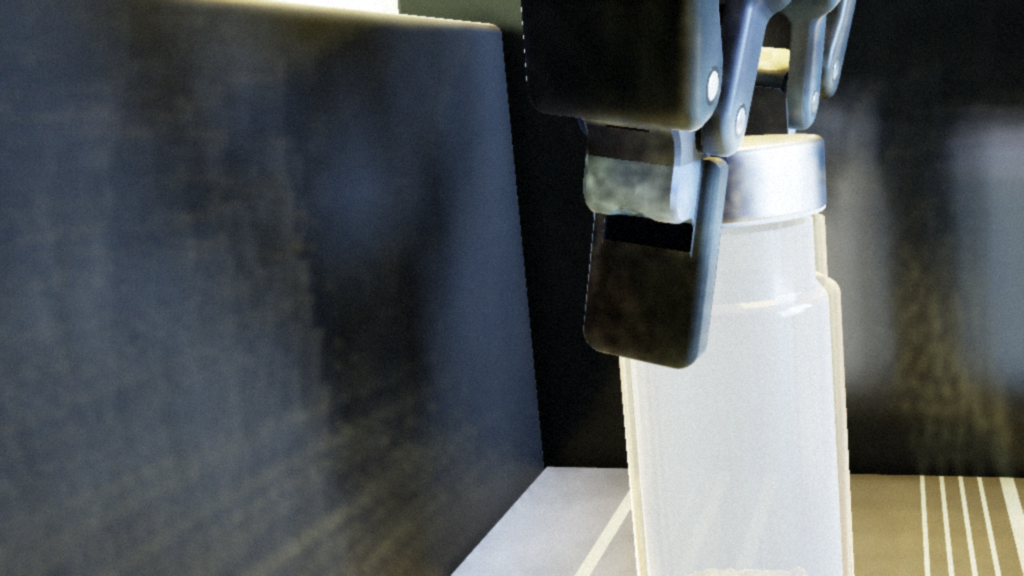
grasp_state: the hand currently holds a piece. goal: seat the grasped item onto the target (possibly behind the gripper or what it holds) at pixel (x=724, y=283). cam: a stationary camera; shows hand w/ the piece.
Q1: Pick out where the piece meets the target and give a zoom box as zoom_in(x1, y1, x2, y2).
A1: zoom_in(430, 30, 920, 520)
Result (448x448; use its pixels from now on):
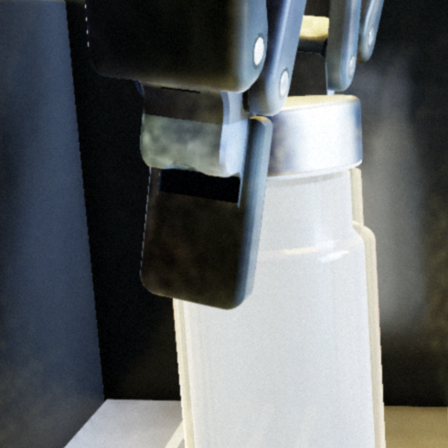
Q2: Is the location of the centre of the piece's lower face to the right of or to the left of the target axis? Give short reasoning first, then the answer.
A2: Lower end at (254, 168), target at (269, 232)
Gap along the axis ≈ 13.9 mm
Pushed straight on, it lands at (258, 233)
Its miss has a component of 10.6 px to the left
Scale that way ≈ 4.73 px/mm
Offset = 10.6 / 4.73 = 2.2 mm
So: Left
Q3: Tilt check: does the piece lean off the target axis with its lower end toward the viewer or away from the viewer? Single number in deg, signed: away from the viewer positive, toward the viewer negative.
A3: 0
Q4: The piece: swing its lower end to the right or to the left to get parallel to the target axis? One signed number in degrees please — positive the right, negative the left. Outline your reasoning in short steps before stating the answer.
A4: Lower end at (254, 168)
10 mm back along its center line: (251, 121)
If it were straight, that would be at (250, 121)
The difference has a component of 0.4 px to the right
At about 4.82 px/mm, that's 0.4 / 4.82 = 0.1 mm
Its tail end leans asin(0.1 / 10) = 1° that way, so its lower end points to the left
So: 1
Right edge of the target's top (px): (371, 225)
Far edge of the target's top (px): (267, 216)
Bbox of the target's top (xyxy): [172, 215, 370, 252]
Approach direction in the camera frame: [0.10, 0.98, 0.17]
